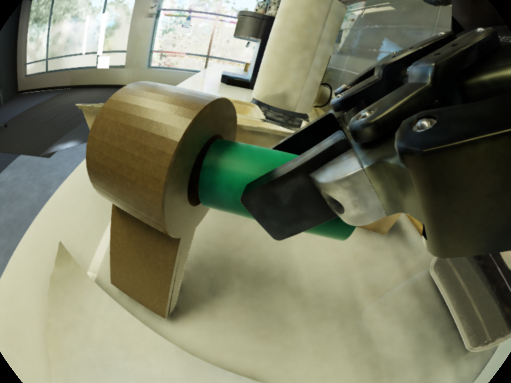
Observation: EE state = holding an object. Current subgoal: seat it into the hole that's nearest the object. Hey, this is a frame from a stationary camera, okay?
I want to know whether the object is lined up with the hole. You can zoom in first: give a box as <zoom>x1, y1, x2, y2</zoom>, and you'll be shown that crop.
<zoom>140, 100, 270, 230</zoom>
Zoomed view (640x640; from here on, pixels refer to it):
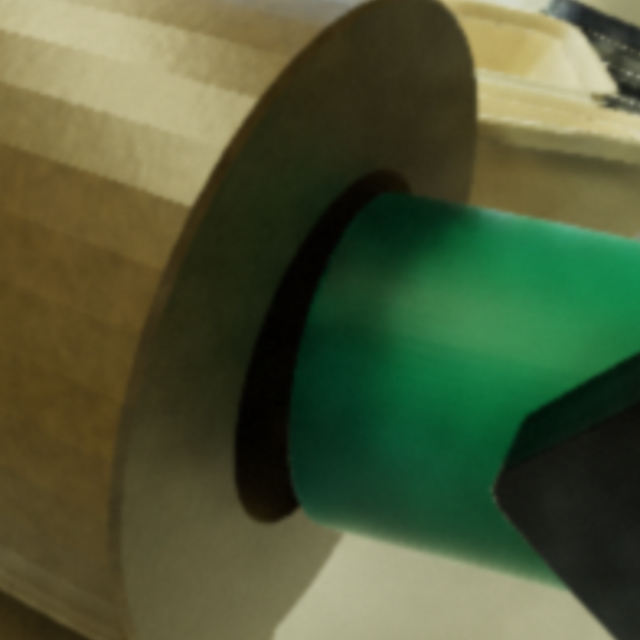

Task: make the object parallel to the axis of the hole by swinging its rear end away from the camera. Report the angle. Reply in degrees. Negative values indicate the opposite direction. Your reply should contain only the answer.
1

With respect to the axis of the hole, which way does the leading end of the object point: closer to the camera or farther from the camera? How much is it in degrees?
1° farther

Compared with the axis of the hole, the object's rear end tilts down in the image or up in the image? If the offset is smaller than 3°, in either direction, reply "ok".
up

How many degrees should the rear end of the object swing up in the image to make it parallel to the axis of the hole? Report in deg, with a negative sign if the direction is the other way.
-7

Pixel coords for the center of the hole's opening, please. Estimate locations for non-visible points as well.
(333, 349)

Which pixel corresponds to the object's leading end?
(360, 359)

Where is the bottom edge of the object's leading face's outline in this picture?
(320, 524)

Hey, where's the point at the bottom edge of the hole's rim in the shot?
(269, 524)

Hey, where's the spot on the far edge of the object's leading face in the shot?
(404, 376)

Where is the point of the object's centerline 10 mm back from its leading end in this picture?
(469, 384)

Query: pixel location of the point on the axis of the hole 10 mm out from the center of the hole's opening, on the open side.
(437, 389)

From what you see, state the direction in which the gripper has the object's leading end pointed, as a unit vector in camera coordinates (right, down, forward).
[-0.97, -0.24, 0.11]

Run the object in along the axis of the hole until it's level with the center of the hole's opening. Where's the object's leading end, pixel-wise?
(333, 349)
